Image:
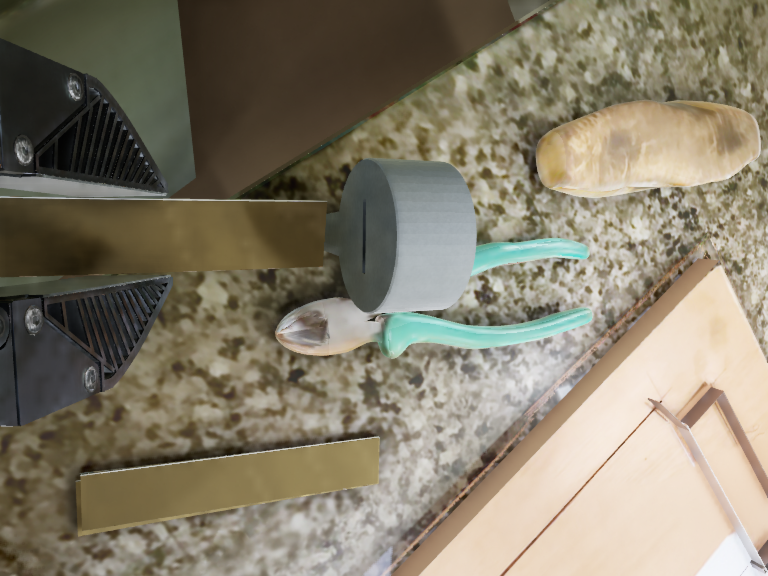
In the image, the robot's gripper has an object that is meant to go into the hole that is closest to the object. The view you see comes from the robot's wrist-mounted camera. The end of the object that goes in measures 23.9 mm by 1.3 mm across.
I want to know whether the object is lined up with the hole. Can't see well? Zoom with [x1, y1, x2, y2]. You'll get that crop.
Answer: [0, 0, 440, 440]
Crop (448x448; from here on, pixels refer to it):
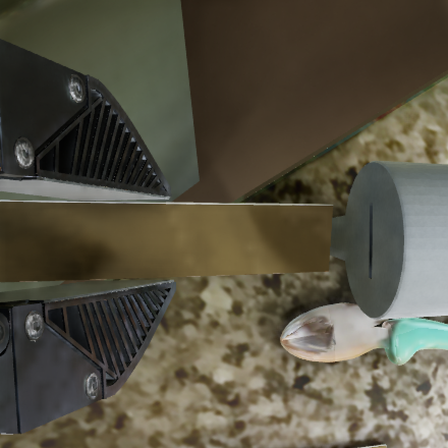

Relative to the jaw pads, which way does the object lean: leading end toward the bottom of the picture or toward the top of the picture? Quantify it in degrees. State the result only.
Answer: 0 deg

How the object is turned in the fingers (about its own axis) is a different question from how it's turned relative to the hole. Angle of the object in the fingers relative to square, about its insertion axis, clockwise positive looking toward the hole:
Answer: +14°

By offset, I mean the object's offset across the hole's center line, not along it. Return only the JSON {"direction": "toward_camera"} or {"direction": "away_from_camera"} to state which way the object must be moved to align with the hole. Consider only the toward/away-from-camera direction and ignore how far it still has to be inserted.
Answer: {"direction": "toward_camera"}

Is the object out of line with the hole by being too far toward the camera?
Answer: No

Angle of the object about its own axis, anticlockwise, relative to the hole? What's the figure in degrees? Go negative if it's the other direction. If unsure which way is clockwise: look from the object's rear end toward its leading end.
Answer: -12

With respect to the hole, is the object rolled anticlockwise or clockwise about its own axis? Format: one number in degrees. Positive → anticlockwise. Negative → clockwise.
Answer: -12

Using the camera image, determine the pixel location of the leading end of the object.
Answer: (330,238)

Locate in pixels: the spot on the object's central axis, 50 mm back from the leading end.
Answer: (179,239)

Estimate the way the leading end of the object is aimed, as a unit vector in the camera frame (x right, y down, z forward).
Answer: [0.91, -0.04, 0.42]

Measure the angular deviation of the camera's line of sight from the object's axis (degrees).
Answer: 70 deg

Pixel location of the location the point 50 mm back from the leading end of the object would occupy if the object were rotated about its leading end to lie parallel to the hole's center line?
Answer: (179,238)

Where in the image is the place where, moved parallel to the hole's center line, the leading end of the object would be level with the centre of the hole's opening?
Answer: (356,238)

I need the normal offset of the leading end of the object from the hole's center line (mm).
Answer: 13.2 mm
